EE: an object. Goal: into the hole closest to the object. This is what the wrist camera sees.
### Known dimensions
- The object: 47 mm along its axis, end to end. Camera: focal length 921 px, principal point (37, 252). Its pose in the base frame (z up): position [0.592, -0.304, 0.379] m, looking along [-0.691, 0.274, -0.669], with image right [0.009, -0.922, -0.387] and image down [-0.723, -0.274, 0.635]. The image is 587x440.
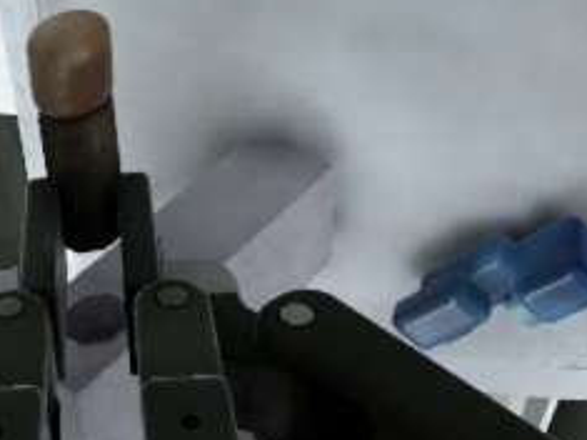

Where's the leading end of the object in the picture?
(92, 235)
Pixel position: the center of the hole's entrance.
(95, 318)
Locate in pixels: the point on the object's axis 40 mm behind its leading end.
(66, 62)
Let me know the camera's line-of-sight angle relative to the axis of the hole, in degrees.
46 degrees
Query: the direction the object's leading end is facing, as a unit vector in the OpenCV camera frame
[0.15, 0.76, 0.63]
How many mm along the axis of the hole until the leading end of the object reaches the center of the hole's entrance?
22.0 mm
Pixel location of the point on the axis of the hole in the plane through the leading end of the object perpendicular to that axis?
(82, 241)
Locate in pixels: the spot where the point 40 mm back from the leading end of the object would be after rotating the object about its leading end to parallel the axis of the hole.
(64, 63)
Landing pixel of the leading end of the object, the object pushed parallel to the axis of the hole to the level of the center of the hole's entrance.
(105, 311)
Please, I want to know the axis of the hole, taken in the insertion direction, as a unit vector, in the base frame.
[-0.98, -0.19, 0.00]
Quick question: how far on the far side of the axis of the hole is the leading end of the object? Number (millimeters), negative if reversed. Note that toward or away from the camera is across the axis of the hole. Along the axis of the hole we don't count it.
1.7
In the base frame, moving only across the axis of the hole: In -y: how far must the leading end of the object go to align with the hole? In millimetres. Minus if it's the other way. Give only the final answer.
-1.2
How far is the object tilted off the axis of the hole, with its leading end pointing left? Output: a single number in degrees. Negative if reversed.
1
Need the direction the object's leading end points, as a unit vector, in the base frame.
[-0.98, -0.18, 0.01]
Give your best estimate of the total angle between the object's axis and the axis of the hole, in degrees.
1 degree
